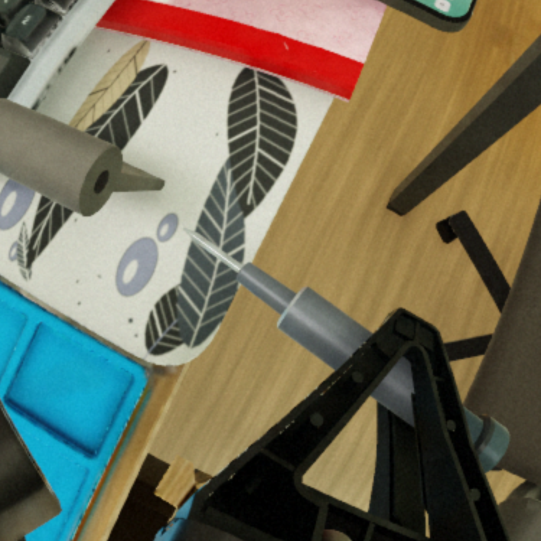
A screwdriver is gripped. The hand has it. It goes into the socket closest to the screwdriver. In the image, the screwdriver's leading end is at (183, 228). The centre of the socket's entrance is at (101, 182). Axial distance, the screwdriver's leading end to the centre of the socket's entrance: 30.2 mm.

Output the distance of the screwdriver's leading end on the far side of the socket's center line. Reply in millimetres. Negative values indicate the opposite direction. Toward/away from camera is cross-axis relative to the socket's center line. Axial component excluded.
-3.5
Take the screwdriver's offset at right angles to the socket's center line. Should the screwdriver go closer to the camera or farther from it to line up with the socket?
Farther
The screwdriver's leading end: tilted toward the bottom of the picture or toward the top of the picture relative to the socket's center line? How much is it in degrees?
9° up
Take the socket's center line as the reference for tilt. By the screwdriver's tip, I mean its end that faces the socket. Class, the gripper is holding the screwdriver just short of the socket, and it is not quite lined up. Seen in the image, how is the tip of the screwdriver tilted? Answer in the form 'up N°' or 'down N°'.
up 9°
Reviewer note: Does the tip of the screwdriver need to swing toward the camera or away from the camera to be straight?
The tip needs to swing 7° toward the camera.
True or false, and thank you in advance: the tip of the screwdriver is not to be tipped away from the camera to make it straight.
True
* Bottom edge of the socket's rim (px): (96, 193)
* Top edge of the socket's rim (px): (107, 170)
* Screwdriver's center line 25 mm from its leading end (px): (256, 280)
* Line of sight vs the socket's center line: 65°
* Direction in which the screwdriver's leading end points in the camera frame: [-0.80, -0.58, 0.13]
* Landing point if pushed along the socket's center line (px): (94, 184)
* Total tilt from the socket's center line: 11°
